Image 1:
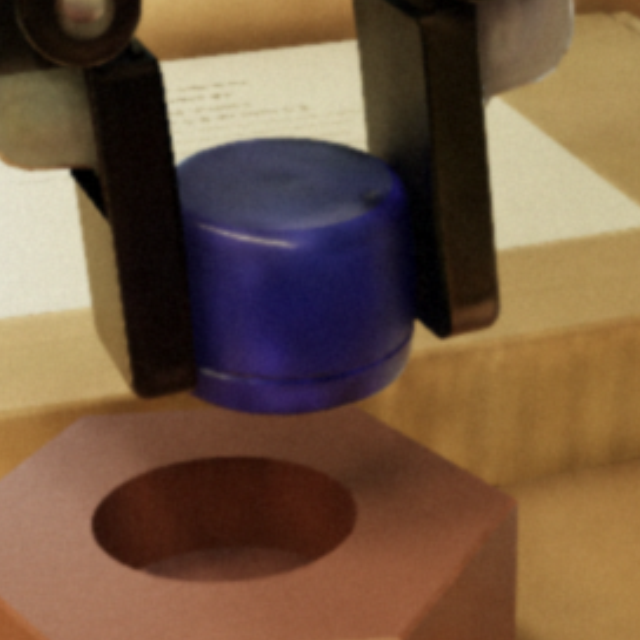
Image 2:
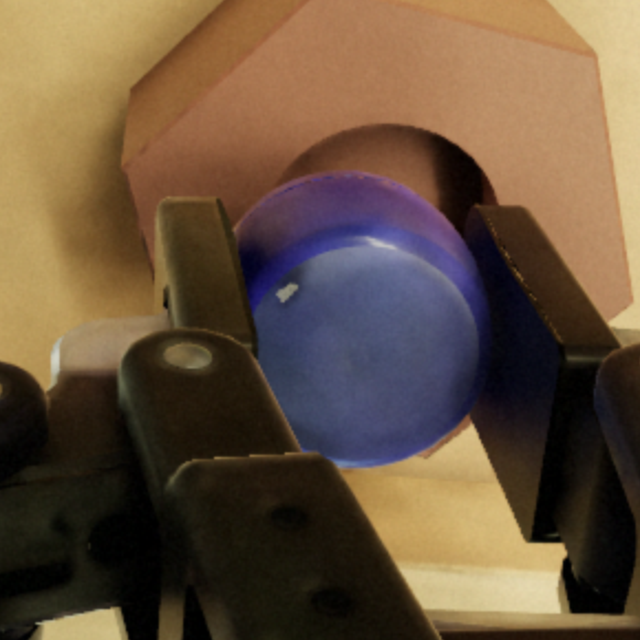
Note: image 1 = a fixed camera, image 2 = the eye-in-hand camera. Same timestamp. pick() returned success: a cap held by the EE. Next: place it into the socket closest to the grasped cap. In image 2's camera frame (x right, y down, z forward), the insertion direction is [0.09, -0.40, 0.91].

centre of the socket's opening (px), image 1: (224, 515)
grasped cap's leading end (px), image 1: (284, 353)
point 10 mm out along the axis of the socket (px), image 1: (220, 441)
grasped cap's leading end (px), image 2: (337, 286)
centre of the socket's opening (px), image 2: (378, 237)
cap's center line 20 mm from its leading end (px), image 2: (358, 349)
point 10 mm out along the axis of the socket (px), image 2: (388, 267)
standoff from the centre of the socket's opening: 21.0 mm
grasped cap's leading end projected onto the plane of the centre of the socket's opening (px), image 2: (322, 220)
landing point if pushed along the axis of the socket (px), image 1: (290, 512)
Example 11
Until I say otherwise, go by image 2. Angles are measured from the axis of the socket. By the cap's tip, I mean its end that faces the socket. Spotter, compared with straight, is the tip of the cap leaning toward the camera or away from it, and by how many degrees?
Away from the camera, 5°
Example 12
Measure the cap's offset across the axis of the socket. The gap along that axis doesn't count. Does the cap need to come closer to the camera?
No.
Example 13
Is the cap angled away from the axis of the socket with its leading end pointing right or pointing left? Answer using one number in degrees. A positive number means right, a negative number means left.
-2
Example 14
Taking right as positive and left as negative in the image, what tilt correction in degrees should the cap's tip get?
2°
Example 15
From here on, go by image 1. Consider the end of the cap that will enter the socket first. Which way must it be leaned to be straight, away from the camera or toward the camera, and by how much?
Toward the camera, 5°
